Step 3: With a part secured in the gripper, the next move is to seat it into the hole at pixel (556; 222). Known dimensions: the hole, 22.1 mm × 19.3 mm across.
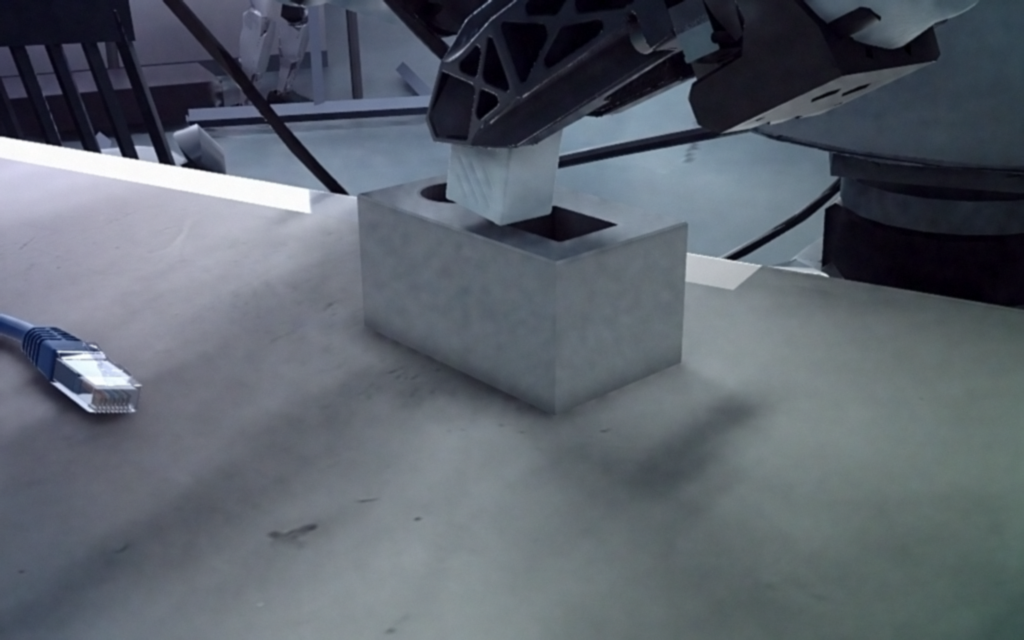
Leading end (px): (498, 206)
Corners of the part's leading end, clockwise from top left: (444, 198), (496, 187), (552, 214), (500, 227)
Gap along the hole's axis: 4 mm
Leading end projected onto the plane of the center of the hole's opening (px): (498, 224)

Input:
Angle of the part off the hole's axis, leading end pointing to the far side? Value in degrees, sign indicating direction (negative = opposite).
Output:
4

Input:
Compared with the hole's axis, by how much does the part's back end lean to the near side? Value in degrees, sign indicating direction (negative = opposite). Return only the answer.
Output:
4

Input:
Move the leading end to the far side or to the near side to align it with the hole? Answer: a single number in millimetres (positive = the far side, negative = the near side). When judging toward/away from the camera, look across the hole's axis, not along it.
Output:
1

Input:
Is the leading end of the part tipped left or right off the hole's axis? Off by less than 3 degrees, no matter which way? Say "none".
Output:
Left

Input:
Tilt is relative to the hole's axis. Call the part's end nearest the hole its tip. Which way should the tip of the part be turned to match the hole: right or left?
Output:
Right
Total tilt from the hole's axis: 8 degrees
